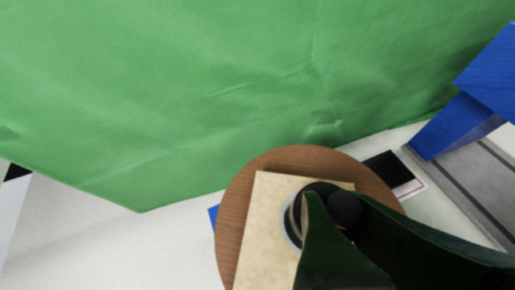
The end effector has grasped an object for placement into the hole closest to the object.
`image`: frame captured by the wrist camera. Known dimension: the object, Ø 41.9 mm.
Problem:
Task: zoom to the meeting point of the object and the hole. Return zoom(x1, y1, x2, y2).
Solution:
zoom(250, 170, 360, 280)
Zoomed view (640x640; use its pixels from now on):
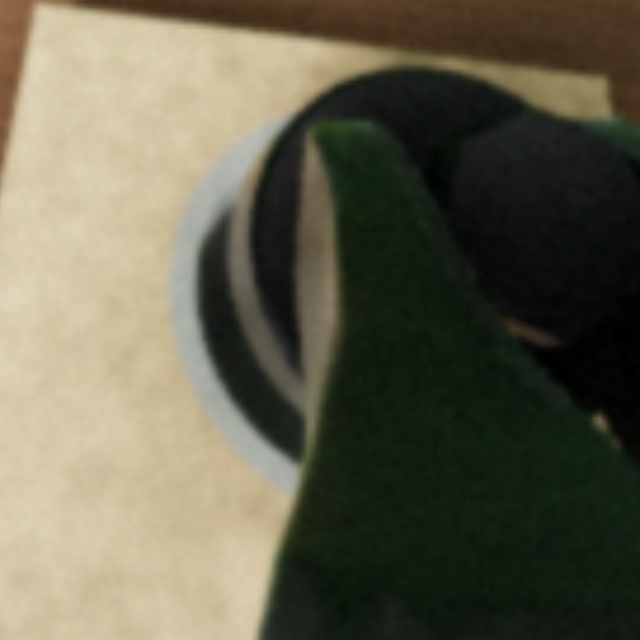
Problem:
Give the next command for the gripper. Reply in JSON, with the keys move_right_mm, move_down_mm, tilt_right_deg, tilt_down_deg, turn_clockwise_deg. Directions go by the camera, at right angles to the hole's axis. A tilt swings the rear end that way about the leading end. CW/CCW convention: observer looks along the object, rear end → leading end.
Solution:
{"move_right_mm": -2.7, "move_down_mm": 2.0, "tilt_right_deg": -6, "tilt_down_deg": -7, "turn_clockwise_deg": 0}
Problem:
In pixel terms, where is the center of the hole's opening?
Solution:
(370, 297)
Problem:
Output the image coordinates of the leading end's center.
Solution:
(399, 268)
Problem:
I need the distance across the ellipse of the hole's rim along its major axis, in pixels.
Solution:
386
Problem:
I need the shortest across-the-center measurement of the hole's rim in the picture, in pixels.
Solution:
335
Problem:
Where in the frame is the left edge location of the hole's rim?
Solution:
(196, 299)
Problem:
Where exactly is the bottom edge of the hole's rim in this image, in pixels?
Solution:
(400, 495)
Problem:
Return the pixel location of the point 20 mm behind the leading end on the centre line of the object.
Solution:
(457, 247)
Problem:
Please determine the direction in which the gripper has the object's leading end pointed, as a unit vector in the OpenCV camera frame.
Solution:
[-0.02, 0.44, 0.90]
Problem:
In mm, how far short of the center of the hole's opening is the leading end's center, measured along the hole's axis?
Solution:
6.6 mm
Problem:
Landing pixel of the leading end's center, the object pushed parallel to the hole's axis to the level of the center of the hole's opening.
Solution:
(390, 280)
